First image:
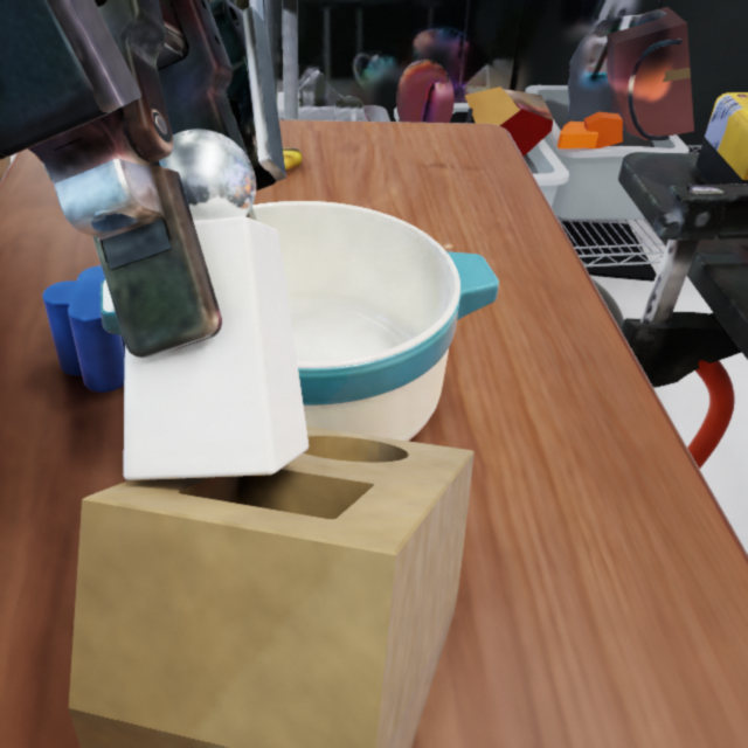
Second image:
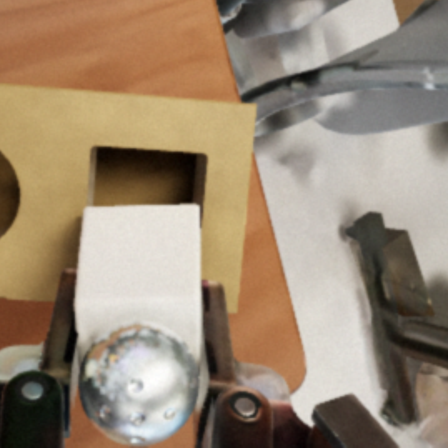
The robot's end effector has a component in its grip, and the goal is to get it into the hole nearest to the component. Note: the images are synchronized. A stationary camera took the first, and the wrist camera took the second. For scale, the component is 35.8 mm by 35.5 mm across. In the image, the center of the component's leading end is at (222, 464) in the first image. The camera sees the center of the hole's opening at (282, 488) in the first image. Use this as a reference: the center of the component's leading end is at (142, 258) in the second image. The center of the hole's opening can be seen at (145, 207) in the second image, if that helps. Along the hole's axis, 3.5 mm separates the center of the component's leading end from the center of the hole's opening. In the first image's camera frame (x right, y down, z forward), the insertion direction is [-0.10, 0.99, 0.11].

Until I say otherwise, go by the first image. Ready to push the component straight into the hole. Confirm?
Not yet. Swing the component's rear end 9° right and 4° closer to the camera, pivoting on its leading end. Roll it 6° clockwise, as seen from its rear end. Shift the component 14.6 mm right and 5.2 mm closer to the camera. Then push it straight in.

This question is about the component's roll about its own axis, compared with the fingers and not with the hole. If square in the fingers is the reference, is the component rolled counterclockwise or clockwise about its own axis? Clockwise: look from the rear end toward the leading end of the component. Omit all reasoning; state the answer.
Counterclockwise

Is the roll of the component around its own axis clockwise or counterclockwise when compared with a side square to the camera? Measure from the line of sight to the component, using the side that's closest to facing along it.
Clockwise
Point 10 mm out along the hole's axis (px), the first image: (286, 447)
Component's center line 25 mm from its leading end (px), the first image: (214, 361)
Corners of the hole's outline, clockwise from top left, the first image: (175, 492), (240, 462), (376, 484), (334, 520)
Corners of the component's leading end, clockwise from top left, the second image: (83, 205), (199, 202), (199, 308), (88, 310)
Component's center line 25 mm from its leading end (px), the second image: (141, 293)
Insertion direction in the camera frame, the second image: [-0.04, -0.11, 0.99]
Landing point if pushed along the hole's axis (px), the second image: (142, 255)
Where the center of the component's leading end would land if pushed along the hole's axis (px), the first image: (221, 478)
